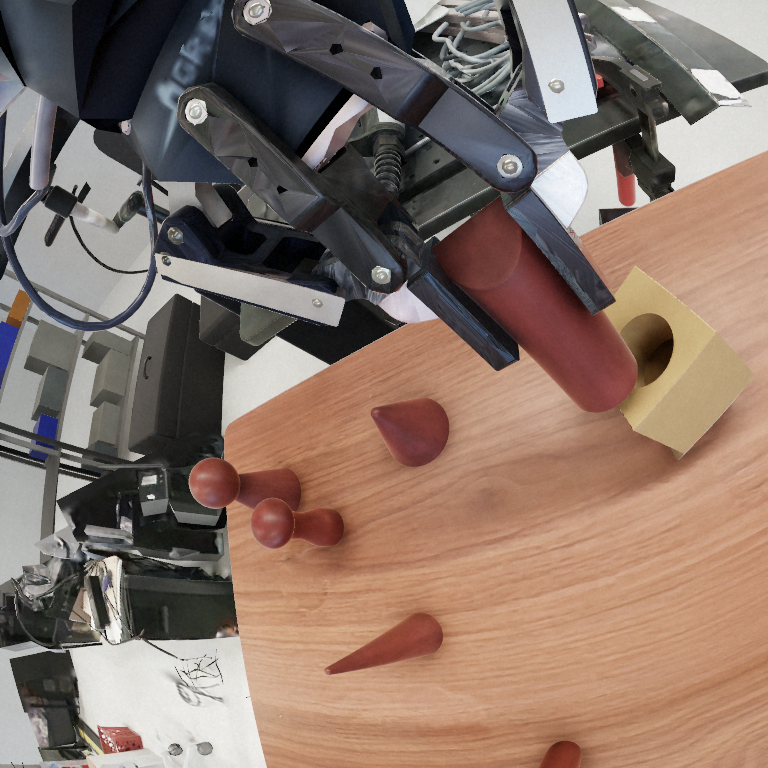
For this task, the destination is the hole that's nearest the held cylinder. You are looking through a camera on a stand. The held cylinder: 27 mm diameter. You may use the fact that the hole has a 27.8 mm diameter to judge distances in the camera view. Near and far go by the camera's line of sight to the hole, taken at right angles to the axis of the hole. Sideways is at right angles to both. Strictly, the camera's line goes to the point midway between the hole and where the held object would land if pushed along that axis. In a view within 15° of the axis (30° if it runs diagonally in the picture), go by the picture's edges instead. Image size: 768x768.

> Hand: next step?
Tilt the held cylinder's tail end 16.3° down in the image and 4.0° away from the camera, pivoting on its leading end. Shift the held cylinder 15.7 mm up in the image and 3.3 mm toward the camera. Then guide it straight in.
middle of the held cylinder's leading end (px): (603, 378)
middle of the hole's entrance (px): (641, 349)
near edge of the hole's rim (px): (668, 364)
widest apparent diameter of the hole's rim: 78 px
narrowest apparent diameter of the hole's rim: 57 px
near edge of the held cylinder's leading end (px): (628, 396)
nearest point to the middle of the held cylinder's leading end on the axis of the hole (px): (630, 342)
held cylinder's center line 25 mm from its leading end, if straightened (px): (555, 353)
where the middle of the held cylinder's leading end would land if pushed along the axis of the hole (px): (615, 384)
